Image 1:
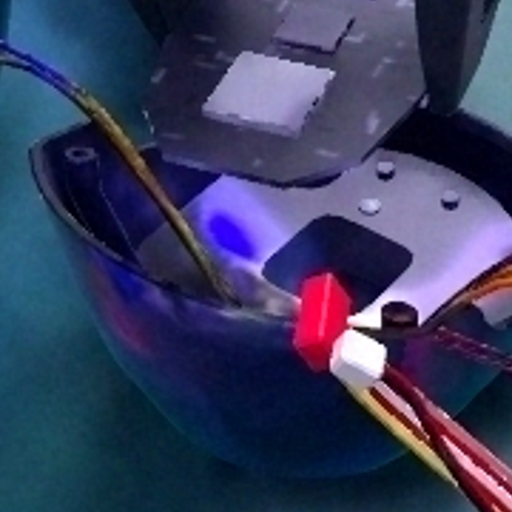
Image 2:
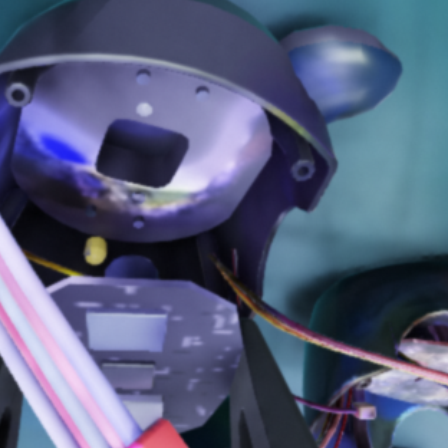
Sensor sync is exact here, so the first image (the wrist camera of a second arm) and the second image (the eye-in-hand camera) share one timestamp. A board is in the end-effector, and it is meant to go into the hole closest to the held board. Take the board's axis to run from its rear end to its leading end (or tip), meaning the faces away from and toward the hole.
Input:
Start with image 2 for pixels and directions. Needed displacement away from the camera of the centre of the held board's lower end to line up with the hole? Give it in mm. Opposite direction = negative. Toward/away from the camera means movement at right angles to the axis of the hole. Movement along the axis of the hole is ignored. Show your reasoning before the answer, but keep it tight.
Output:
Image 2: leading end at (132, 268), hole at (141, 155)
Image 1: leading end at (309, 168), hole at (337, 264)
Let g be the gap along the axis, d the offset away from image 2's camera, and s the offset to the right in image 2
s ≈ -0.7 mm
In image 2 it looks 25.6 mm out along the axis: 0.69 g + 0.72 d = 25.6
In image 1 it looks 15.1 mm out along the axis: 0.74 g - 0.62 d - 0.25 s = 15.1
Solving: g = 27.7 mm, d = 9.0 mm
Final answer: -9.0
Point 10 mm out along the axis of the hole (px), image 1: (336, 219)
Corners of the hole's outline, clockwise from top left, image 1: (250, 274), (324, 208), (423, 254), (351, 324)
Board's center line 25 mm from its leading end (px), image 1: (307, 41)
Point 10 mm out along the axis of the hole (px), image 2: (139, 184)
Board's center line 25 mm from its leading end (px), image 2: (127, 378)
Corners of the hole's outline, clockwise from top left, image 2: (112, 114), (195, 136), (166, 191), (90, 173)
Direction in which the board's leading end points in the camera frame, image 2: [0.00, -0.68, 0.74]
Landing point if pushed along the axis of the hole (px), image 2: (137, 179)
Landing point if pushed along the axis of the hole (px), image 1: (313, 297)
